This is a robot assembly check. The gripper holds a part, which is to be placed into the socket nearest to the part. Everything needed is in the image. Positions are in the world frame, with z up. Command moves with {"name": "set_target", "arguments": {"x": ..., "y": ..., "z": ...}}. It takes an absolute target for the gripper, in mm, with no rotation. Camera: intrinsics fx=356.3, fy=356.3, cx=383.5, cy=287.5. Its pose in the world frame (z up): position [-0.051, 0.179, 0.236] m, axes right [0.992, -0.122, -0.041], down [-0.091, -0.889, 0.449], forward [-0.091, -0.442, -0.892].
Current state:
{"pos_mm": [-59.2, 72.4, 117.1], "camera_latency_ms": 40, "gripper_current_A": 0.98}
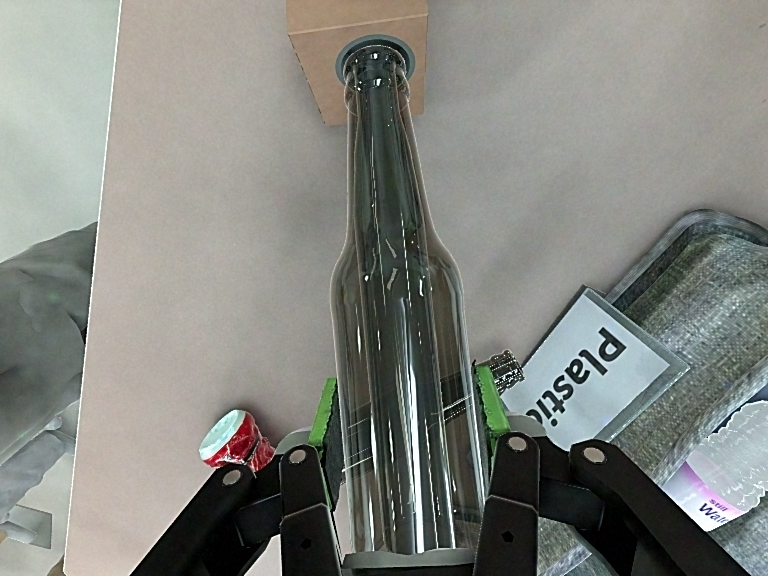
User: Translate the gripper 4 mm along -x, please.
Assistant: {"name": "set_target", "arguments": {"x": -63.2, "y": 72.4, "z": 117.1}}
